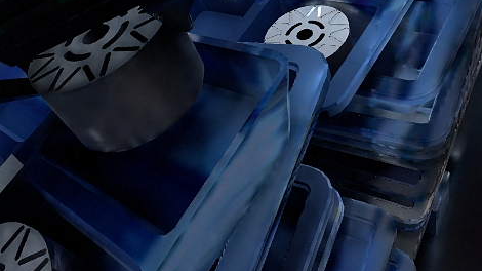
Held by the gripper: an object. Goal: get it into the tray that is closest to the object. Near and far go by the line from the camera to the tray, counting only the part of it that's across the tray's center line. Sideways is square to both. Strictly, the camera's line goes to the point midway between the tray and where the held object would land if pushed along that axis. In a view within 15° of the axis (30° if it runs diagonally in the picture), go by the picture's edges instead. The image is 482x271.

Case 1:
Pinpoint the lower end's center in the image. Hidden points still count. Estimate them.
(137, 94)
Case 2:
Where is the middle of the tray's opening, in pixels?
(148, 111)
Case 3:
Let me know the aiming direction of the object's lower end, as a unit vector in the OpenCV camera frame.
[0.44, 0.67, 0.60]
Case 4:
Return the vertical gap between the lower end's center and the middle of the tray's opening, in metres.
0.010 m
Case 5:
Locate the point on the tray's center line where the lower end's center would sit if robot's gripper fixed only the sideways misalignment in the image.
(139, 99)
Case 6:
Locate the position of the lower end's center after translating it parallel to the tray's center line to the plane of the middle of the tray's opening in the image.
(146, 105)
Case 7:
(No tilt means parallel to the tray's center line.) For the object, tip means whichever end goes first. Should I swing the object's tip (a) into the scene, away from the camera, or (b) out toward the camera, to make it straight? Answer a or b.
a
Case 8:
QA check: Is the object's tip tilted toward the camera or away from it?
The tip is tilted 6° toward the camera.
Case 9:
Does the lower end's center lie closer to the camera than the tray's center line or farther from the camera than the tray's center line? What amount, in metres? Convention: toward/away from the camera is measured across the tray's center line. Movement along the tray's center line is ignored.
Farther, 0.004 m
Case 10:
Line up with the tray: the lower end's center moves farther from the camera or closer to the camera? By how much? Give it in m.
Closer, 0.004 m
